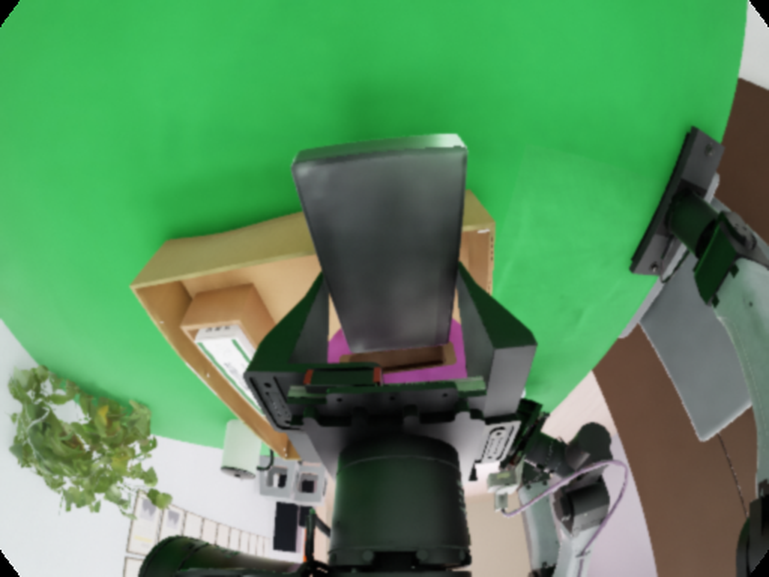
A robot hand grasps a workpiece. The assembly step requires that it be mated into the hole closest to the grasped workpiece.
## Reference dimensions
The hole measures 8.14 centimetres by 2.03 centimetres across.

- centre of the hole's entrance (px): x=396, y=360
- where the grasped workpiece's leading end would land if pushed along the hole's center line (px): x=401, y=354

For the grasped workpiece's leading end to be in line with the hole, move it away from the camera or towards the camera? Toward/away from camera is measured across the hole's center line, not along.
towards

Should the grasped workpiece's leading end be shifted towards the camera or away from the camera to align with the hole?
towards

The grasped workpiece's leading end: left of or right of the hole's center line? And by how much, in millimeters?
4.9 mm right

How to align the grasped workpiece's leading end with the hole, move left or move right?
left
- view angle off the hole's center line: 34.9°

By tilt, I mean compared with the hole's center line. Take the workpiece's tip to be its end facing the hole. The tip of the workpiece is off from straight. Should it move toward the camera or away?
toward
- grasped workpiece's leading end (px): x=398, y=341
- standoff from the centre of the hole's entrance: 18.5 mm
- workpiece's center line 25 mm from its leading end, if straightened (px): x=395, y=320
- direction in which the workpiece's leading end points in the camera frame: [0.09, 0.65, 0.75]

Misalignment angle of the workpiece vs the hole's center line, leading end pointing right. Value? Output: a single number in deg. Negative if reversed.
-2.2

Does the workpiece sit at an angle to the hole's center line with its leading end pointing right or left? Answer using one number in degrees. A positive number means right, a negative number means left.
-2.2

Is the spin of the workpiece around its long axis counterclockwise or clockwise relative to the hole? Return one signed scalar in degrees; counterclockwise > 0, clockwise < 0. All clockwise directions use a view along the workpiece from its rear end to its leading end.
-1.0
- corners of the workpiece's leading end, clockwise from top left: x=351, y=336, x=444, y=327, x=448, y=345, x=351, y=354
